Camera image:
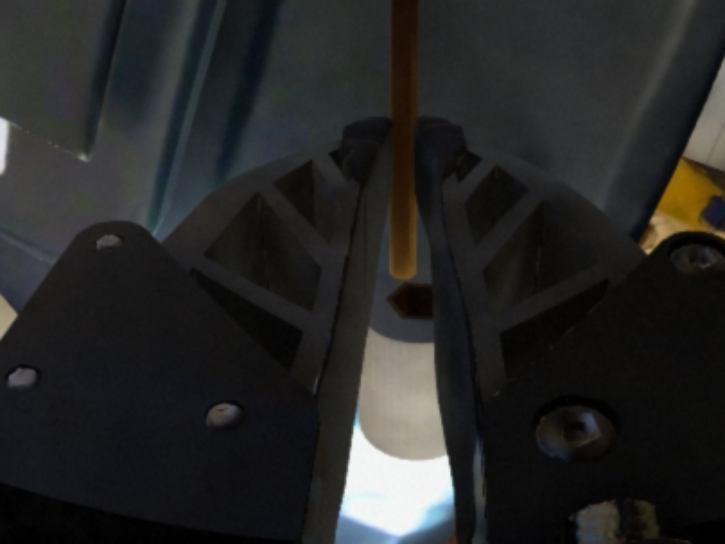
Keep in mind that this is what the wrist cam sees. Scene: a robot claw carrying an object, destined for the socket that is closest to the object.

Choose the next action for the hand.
Tilt the object's back end 7° towards the camera, pivoting on its leading end. Move the object 3 mm right. Then guide it straight in.
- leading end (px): [402, 273]
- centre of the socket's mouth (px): [420, 301]
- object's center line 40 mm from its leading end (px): [404, 62]
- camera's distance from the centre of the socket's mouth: 13.7 cm
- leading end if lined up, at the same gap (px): [421, 268]
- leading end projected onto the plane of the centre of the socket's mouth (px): [402, 306]
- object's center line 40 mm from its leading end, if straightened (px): [403, 72]
